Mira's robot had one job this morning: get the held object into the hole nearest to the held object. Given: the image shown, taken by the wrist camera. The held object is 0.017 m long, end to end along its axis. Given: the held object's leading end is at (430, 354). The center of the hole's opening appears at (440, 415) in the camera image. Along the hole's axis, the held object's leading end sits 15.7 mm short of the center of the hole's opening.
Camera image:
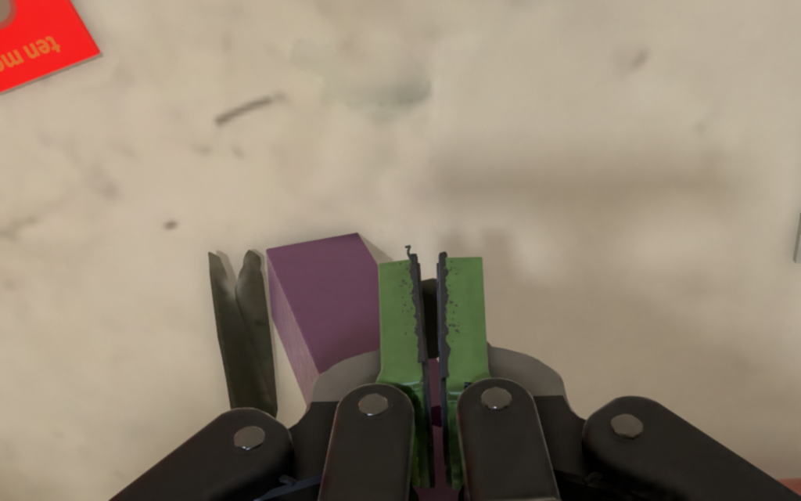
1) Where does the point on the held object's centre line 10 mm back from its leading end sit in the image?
(431, 313)

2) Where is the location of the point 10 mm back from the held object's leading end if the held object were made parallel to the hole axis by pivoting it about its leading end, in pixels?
(432, 316)

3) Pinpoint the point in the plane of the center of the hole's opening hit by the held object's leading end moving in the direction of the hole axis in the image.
(427, 409)

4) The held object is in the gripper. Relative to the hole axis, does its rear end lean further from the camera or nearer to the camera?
further

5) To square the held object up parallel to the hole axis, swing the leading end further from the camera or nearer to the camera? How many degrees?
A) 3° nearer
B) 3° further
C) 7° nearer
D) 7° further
D

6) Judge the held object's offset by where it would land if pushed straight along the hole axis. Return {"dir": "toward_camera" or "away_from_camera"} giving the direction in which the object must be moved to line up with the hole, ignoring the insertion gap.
{"dir": "toward_camera"}

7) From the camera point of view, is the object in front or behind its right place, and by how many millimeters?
Behind, 2 mm

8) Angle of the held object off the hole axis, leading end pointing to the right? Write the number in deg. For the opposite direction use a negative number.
0

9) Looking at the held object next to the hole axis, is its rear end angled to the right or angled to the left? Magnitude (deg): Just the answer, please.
0°
